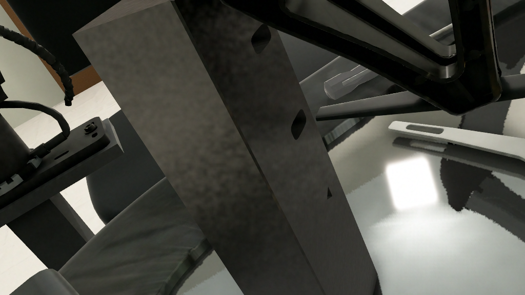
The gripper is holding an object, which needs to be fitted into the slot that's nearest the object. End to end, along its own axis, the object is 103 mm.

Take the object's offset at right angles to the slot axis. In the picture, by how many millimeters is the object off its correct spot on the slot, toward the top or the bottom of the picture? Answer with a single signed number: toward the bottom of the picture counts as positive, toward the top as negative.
-2.5 mm

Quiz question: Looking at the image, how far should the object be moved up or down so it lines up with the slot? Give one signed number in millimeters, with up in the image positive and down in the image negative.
-2.5 mm

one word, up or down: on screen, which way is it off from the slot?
up

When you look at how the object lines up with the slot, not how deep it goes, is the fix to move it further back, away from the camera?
No
